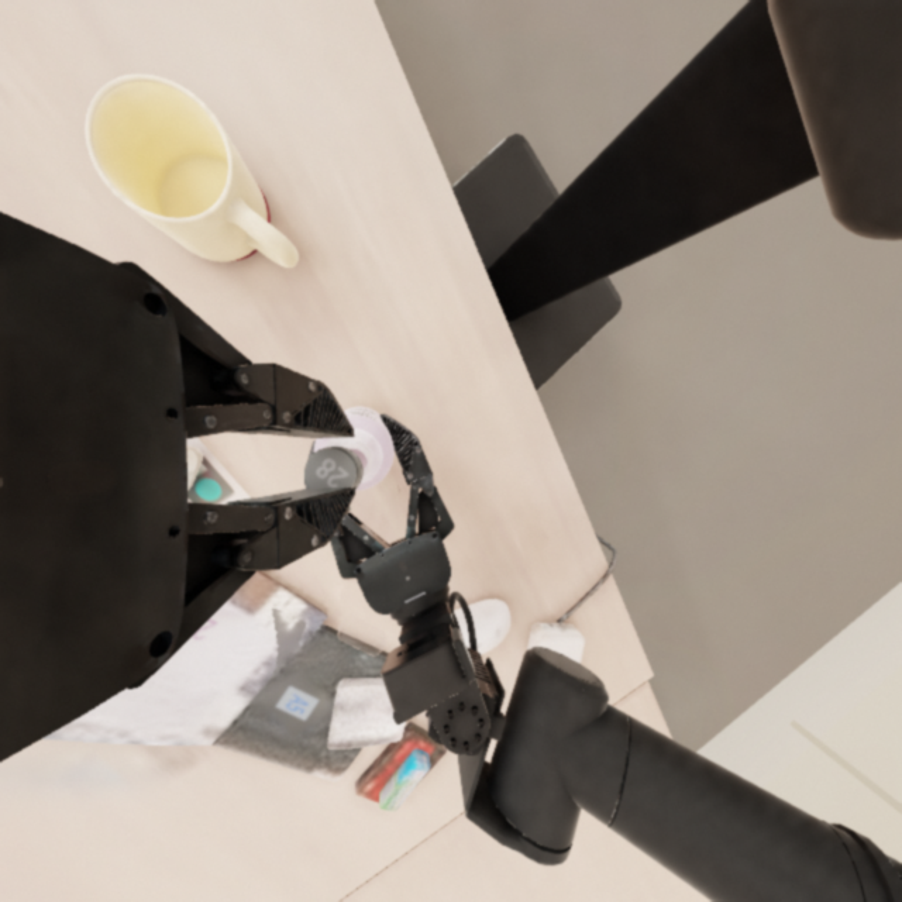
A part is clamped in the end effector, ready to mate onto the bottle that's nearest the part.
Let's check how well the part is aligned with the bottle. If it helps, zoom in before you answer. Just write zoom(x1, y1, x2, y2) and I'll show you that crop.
zoom(270, 380, 420, 530)
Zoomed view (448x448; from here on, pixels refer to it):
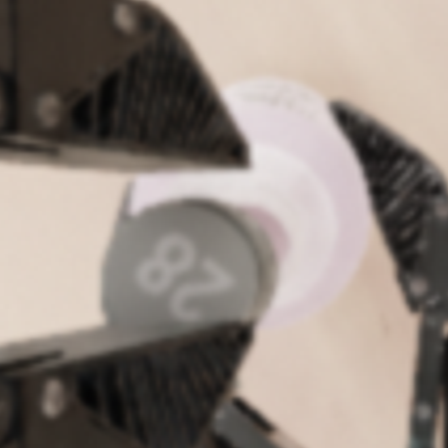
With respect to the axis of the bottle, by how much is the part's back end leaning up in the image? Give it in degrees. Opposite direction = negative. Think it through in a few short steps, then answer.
Leading end at [202, 273]
10 mm back along its center line: [189, 275]
If it were straight, that would be at [197, 285]
The difference has a component of 10.0 px up in the image
At about 5.0 px/mm, that's 10.0 / 5.0 = 2.0 mm
Its back end leans asin(2.0 / 10) = 12° that way, so its leading end points down in the image
Answer: 12
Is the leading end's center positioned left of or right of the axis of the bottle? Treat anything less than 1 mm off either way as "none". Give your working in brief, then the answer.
Leading end at [202, 273], bottle at [243, 251]
Gap along the axis ≈ 23.9 mm
Pushed straight on, it lands at [212, 247]
Its miss has a component of 30.2 px left
Scale that way ≈ 4.58 px/mm
Offset = 30.2 / 4.58 = 6.6 mm
Answer: Left
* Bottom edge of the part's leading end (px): [203, 348]
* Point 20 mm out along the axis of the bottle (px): [237, 272]
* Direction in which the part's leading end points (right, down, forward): [-0.10, 0.02, 0.99]
